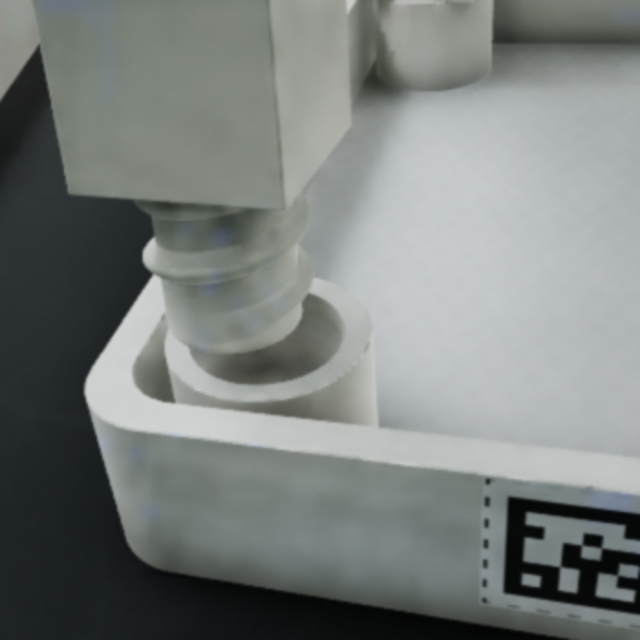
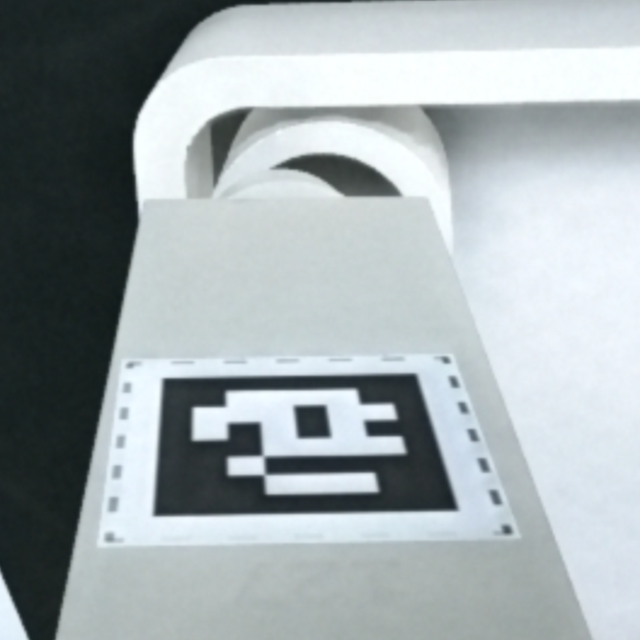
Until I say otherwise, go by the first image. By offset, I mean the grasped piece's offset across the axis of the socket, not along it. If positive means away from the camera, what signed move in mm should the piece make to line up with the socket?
+4 mm

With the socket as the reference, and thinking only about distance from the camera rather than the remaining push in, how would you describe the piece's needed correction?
Further from the camera

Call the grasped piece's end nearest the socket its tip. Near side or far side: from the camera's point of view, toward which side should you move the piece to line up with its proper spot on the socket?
Far side

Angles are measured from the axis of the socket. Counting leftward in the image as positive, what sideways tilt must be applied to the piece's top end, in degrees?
2°

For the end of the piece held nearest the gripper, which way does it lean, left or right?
right

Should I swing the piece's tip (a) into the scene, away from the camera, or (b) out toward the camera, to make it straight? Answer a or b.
a

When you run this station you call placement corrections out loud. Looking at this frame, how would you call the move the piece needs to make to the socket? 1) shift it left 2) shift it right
2
